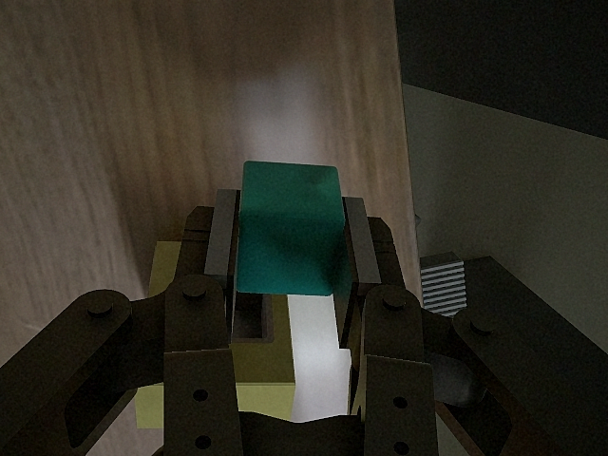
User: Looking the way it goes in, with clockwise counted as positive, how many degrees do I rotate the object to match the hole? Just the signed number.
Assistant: -3
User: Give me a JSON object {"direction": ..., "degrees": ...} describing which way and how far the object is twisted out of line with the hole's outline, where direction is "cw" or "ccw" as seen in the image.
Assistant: {"direction": "cw", "degrees": 3}
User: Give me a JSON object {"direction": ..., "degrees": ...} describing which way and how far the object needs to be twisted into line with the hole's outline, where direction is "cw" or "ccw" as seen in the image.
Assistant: {"direction": "ccw", "degrees": 3}
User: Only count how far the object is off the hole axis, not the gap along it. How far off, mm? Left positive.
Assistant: -17.5 mm
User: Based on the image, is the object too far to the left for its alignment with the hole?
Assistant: No
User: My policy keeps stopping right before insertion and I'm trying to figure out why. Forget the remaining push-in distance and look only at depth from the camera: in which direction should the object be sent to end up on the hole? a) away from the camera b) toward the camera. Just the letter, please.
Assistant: a
